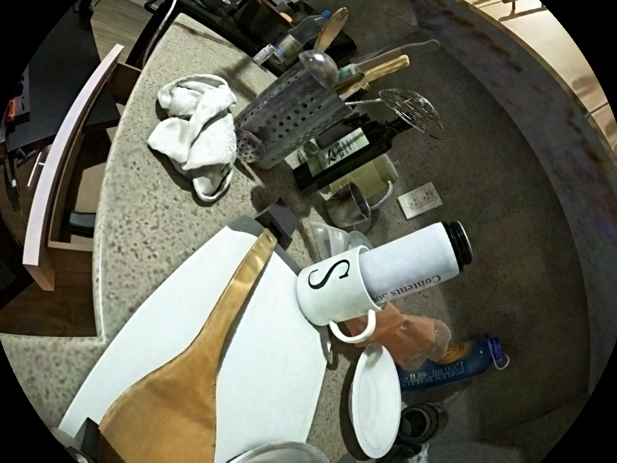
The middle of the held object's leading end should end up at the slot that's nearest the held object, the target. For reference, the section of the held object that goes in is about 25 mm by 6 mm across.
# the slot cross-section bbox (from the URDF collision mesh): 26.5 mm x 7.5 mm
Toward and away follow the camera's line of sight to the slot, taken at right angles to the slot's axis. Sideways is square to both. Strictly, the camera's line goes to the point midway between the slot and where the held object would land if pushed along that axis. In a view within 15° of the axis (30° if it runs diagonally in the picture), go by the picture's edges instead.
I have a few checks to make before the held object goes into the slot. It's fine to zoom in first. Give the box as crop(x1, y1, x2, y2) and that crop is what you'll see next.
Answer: crop(210, 190, 310, 290)
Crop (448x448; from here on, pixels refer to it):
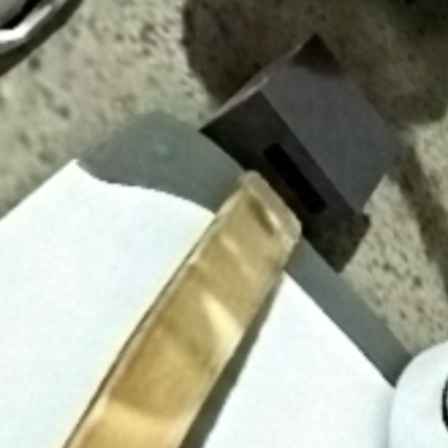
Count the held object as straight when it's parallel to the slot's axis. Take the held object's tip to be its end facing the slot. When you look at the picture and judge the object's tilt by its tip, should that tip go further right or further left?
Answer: The tip should go further right.
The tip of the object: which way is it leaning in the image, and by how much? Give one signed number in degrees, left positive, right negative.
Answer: 3°
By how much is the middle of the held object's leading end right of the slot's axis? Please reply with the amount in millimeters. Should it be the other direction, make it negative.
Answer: -1.3
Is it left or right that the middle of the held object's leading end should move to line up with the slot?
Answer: right
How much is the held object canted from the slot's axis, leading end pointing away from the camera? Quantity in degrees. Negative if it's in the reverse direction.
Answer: +15
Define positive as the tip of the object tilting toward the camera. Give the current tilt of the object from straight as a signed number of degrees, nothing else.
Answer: -15
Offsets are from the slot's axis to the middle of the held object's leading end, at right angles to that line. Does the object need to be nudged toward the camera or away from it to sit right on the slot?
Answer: Toward it
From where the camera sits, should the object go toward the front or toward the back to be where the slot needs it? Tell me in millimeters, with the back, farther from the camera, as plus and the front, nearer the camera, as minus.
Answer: -1.8 mm
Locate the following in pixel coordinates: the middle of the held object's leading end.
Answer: (272,200)
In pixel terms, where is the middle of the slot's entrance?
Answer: (295,179)
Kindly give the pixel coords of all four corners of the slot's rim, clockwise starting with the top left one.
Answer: (260,151), (277,141), (329,207), (312,216)
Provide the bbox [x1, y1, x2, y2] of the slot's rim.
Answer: [260, 141, 329, 216]
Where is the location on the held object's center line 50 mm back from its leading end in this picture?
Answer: (229,272)
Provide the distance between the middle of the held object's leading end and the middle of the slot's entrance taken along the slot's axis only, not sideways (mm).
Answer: 12.8 mm
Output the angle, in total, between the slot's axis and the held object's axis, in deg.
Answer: 15 degrees
